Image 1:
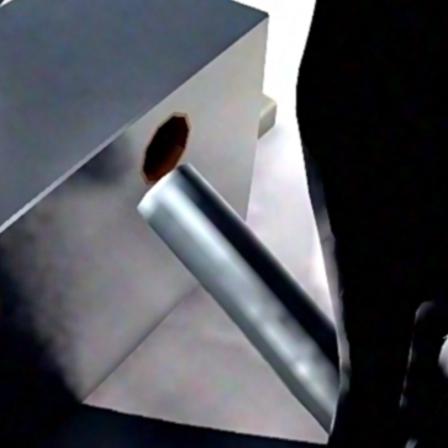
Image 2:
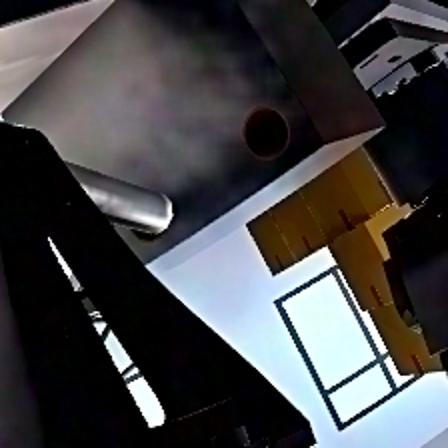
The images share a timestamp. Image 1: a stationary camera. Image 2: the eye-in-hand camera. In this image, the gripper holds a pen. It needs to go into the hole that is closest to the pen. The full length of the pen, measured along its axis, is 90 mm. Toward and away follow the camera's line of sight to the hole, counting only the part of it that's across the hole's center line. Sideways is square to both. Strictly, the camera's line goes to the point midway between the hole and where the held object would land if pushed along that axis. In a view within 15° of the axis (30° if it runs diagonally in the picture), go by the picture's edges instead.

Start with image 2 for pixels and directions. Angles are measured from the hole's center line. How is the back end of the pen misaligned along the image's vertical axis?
Tilted up
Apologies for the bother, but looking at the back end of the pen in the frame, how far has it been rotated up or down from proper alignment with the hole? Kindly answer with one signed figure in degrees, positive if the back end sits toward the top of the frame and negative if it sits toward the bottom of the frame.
+20°
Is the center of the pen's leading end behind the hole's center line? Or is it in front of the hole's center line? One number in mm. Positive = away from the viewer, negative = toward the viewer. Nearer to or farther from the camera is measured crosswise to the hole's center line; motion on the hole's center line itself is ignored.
-7
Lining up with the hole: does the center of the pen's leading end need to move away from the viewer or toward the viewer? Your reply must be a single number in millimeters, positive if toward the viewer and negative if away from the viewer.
-7
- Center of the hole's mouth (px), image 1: (166, 149)
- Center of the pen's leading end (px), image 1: (163, 188)
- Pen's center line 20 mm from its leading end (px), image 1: (264, 301)
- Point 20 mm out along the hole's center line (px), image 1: (284, 214)
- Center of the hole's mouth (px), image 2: (146, 219)
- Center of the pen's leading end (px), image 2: (156, 213)
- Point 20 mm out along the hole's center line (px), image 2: (92, 235)
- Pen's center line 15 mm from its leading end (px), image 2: (113, 201)
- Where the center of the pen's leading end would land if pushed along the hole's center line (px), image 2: (169, 210)
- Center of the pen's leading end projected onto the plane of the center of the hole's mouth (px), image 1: (133, 170)
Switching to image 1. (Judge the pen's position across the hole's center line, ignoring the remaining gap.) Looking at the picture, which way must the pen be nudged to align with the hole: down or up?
Up
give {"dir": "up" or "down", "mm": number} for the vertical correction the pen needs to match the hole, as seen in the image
{"dir": "up", "mm": 5}
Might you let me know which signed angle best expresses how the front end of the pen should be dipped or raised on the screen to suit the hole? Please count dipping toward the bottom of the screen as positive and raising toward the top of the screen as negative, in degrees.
+17°
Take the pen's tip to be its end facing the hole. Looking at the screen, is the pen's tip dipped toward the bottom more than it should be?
No
